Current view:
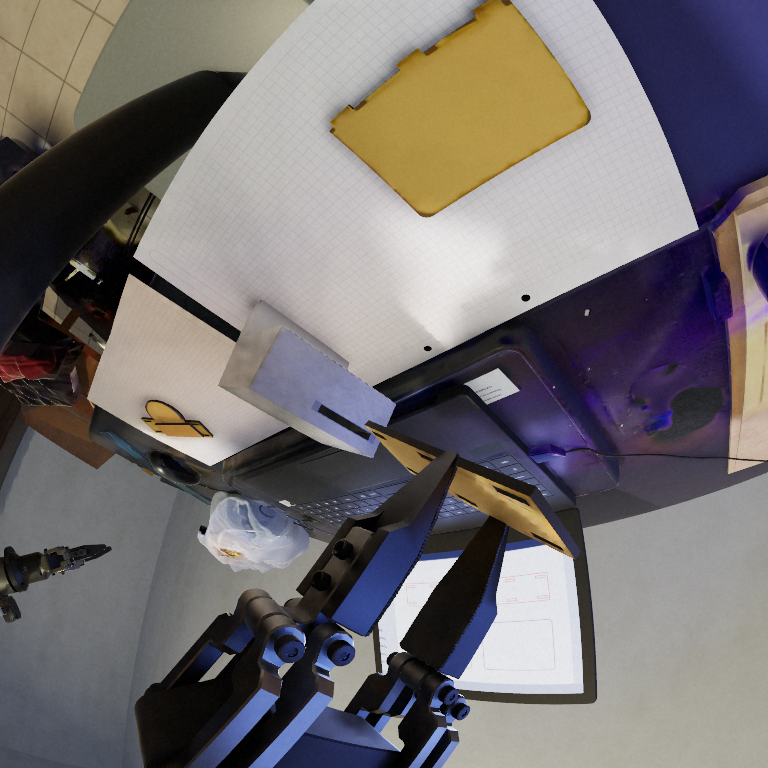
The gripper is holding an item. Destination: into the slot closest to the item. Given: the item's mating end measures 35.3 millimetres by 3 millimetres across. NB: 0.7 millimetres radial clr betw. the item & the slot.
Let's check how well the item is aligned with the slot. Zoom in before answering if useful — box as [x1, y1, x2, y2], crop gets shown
[300, 240, 710, 650]
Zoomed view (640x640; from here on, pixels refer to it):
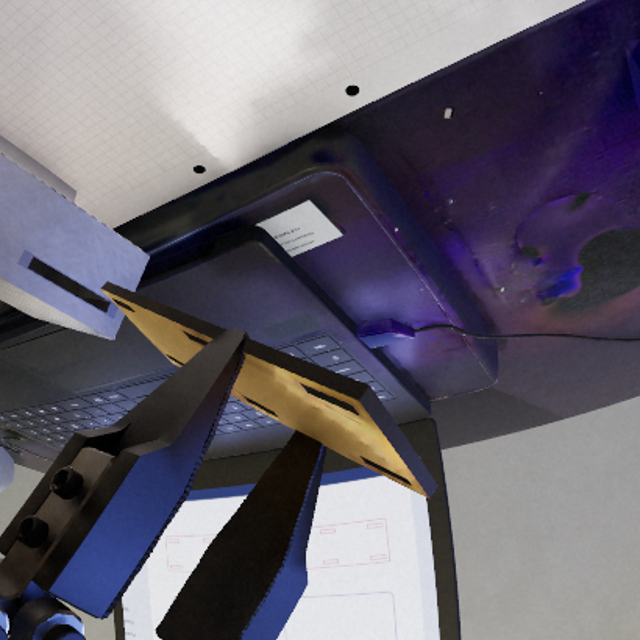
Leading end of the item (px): (140, 323)
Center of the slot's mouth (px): (71, 286)
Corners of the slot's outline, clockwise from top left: (33, 256), (110, 302), (106, 313), (27, 268)
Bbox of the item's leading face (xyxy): [99, 280, 176, 362]
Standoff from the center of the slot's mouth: 35 mm
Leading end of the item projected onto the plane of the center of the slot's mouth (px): (77, 308)
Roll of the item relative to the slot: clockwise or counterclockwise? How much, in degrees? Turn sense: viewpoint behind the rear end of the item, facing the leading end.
15.7° clockwise
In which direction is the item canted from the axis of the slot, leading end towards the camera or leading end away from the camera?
Away
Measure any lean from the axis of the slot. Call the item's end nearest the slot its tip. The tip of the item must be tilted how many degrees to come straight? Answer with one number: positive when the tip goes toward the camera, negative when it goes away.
+12.0°
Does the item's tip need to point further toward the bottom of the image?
Yes
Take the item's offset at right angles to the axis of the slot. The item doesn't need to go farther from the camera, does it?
No, it doesn't.
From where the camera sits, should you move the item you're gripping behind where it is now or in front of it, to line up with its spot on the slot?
In front
